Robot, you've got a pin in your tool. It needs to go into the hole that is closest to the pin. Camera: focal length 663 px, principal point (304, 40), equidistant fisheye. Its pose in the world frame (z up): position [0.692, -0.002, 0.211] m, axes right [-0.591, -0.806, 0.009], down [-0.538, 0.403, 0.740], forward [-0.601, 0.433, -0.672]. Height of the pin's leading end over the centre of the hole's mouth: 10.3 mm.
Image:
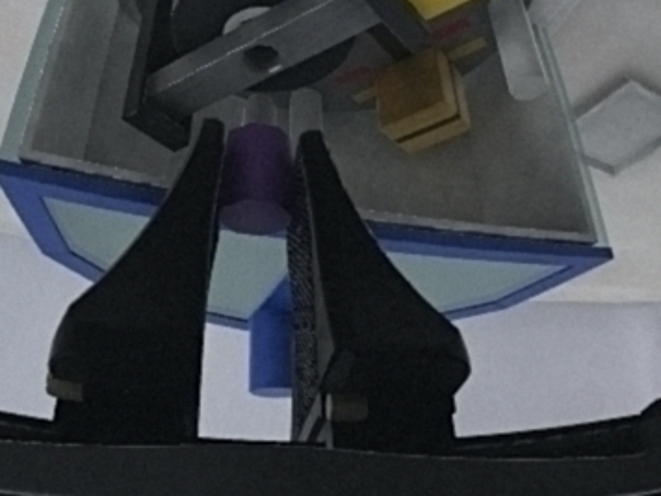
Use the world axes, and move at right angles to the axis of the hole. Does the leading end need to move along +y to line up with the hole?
No
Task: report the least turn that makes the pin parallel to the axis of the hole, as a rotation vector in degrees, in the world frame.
[-2, -3, 0]
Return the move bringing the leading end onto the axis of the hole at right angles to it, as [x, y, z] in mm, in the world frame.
[3.1, -2.9, 0.0]
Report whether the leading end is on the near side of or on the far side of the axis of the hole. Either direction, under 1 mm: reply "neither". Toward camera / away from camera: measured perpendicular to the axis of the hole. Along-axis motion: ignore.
Far side
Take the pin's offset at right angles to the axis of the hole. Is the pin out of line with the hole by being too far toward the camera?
No
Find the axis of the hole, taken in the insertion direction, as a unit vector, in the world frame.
[0.00, 0.00, -1.00]
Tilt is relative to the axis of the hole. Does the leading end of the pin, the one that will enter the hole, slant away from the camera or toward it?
away
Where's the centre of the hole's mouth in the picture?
(262, 59)
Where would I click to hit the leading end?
(259, 99)
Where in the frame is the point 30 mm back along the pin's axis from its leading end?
(255, 197)
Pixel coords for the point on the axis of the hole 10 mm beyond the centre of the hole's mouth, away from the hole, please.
(260, 89)
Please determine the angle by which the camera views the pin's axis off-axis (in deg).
50°
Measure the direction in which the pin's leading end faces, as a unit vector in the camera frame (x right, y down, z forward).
[-0.01, -0.70, 0.71]
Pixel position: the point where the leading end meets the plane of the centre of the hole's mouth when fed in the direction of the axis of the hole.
(261, 69)
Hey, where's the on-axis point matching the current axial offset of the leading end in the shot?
(260, 90)
